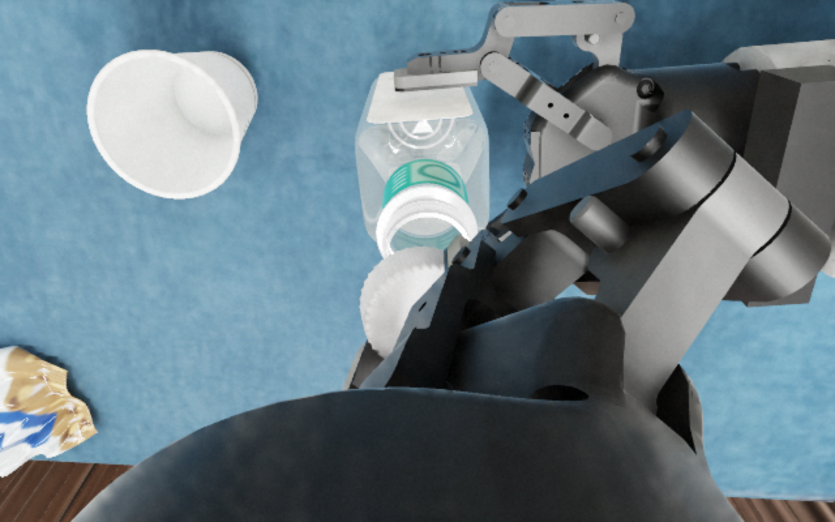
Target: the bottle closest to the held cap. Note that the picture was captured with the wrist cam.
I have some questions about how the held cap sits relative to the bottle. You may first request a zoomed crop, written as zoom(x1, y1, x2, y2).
zoom(290, 150, 530, 390)
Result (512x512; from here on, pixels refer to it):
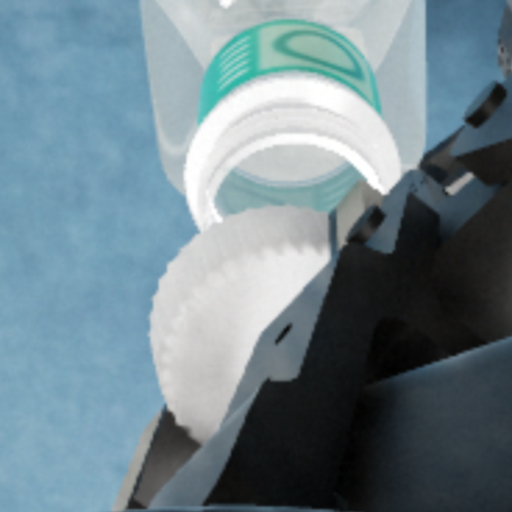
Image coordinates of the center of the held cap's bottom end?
(272, 316)
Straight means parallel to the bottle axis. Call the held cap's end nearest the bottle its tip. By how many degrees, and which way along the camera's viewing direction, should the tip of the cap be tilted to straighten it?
3° toward the camera
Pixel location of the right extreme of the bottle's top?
(388, 216)
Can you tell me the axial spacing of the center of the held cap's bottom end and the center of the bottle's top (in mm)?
22.1 mm
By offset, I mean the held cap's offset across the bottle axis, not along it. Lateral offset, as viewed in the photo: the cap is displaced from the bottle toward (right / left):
Left
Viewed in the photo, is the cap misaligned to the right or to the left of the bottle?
Left
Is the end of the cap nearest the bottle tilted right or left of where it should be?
left
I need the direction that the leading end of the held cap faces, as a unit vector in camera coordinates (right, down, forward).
[-0.19, -0.41, 0.89]
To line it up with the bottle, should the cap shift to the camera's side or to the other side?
the camera's side
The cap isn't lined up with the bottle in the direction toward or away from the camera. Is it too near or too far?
Too far
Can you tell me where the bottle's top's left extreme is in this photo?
(201, 221)
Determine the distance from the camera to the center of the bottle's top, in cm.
19.6 cm
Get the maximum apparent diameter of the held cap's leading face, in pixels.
248 px
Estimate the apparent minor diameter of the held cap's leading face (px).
214 px
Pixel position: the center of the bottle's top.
(294, 219)
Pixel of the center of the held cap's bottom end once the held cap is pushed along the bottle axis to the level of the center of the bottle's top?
(271, 245)
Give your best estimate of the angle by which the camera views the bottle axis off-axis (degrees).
27°
